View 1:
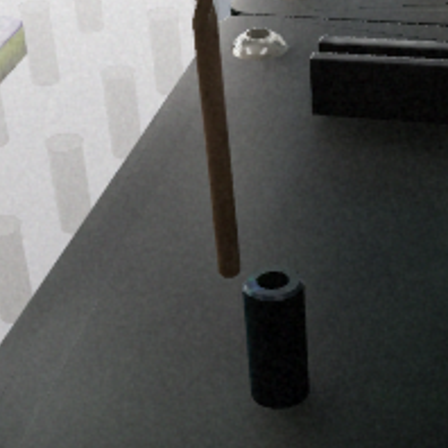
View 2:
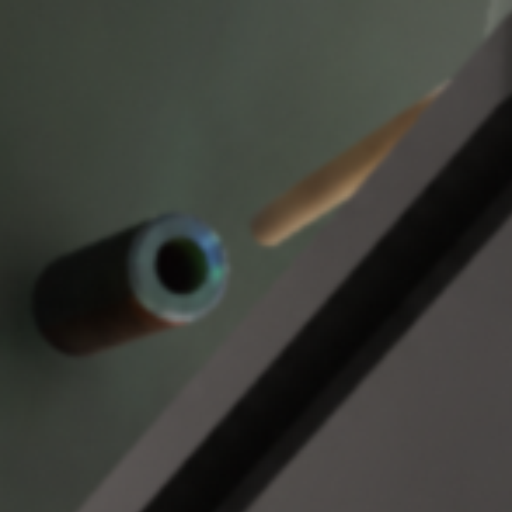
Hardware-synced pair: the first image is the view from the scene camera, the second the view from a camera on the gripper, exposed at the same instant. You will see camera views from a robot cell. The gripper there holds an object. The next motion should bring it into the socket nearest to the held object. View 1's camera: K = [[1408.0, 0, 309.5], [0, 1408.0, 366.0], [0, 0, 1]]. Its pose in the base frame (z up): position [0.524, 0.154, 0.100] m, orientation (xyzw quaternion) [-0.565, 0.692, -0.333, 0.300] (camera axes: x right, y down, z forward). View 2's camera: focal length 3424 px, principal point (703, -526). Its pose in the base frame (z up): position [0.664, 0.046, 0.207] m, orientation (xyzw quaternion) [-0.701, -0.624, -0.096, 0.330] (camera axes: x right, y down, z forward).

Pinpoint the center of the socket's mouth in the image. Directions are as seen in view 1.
(272, 280)

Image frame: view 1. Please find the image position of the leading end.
(229, 271)

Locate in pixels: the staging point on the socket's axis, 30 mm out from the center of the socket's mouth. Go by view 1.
(254, 5)

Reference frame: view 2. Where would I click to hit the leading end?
(265, 227)

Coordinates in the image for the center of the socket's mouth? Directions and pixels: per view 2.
(181, 266)

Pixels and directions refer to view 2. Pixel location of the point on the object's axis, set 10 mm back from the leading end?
(342, 176)

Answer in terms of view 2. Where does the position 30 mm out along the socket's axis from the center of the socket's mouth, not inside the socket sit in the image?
(428, 171)

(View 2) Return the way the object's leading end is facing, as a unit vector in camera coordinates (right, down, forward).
[-0.53, 0.45, 0.71]

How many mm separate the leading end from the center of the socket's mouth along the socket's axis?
2.5 mm

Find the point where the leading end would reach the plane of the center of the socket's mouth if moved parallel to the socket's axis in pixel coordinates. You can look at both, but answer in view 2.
(246, 235)

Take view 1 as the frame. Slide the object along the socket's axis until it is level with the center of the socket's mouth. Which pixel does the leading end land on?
(231, 292)

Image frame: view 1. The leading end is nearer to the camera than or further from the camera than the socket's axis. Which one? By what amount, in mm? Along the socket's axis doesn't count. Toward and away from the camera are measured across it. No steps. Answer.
1.7 mm nearer

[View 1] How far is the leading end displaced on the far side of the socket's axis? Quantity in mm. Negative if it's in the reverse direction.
-1.7

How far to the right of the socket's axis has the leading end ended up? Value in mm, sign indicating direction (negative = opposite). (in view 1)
-4.3

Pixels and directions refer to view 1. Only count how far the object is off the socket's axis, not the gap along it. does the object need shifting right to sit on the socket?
yes

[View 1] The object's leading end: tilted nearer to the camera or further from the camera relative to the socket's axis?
further

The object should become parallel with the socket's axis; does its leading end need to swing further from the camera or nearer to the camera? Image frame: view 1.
nearer
